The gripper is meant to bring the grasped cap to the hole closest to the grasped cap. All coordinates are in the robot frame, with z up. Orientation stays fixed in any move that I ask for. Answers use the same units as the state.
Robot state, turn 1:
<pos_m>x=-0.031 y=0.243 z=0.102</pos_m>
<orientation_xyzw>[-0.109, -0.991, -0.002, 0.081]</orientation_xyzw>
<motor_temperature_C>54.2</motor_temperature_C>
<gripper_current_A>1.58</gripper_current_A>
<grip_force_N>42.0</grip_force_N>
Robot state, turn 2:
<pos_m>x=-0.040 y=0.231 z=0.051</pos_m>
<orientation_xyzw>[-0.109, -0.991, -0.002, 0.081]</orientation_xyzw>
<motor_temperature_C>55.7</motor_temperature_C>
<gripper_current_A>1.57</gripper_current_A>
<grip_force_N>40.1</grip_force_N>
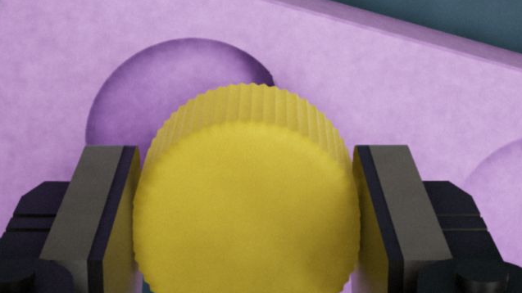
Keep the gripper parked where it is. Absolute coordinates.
x=-0.040 y=0.231 z=0.051
